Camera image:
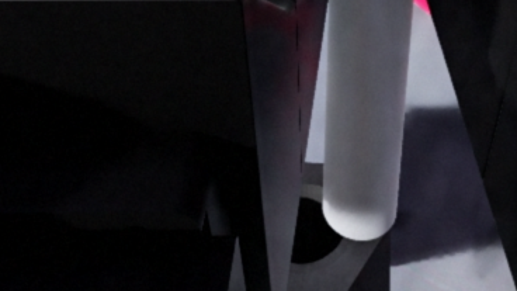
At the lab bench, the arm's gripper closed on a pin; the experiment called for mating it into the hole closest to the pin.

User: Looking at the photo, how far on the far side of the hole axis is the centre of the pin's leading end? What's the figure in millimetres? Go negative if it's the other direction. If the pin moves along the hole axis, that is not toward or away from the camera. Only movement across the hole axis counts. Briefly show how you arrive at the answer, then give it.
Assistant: Leading end at (359, 206), hole at (303, 220)
Gap along the axis ≈ 1.6 mm
Pushed straight in, it lands at (359, 210)
Its miss has a component of 6.9 px further from the camera
Scale that way ≈ 3.35 px/mm
Offset = 6.9 / 3.35 = 2.1 mm
Final answer: +2.1
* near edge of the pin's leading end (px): (362, 241)
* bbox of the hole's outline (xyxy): [260, 184, 347, 263]
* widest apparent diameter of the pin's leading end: 75 px
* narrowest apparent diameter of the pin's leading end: 65 px
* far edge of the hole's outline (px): (304, 184)
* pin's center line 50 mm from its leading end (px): (368, 43)
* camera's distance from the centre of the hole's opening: 15.1 cm
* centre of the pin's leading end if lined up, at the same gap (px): (303, 215)
